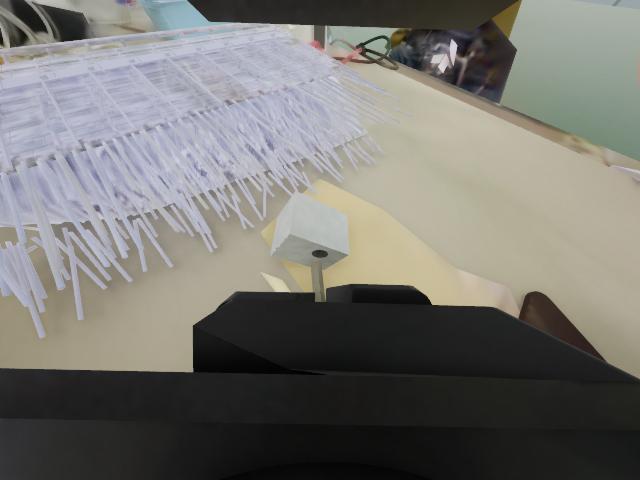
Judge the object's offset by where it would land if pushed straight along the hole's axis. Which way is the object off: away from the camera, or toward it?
away
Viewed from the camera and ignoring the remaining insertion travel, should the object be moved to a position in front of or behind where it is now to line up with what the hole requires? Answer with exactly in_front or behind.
in_front
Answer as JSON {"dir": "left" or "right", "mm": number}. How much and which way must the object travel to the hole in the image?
{"dir": "right", "mm": 2.6}
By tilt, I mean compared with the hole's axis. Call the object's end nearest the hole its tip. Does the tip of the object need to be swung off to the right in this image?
Yes.
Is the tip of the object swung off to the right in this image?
No.
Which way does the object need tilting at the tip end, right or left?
Right
